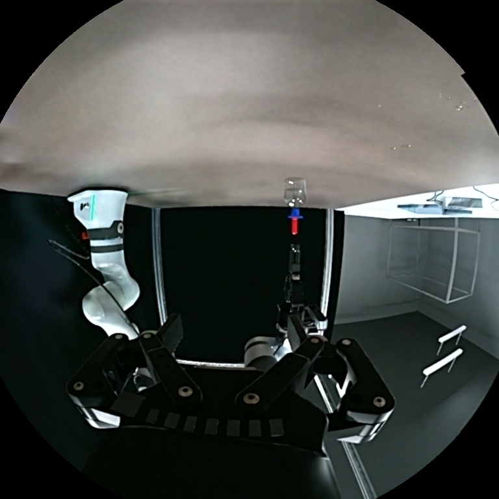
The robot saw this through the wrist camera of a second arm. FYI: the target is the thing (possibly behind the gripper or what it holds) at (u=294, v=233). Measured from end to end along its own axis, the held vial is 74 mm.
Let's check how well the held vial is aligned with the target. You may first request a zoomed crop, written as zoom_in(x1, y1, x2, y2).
zoom_in(220, 190, 320, 290)
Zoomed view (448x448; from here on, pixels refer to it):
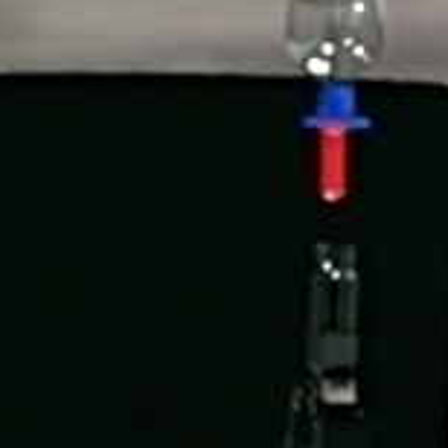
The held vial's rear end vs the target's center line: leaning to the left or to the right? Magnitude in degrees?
0°
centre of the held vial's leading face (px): (335, 244)
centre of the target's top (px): (332, 198)
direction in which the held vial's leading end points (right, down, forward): [0.01, -0.99, -0.11]
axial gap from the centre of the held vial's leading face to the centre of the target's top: 27.2 mm
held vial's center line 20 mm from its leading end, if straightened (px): (334, 278)
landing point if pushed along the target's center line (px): (337, 198)
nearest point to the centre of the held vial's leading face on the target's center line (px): (331, 244)
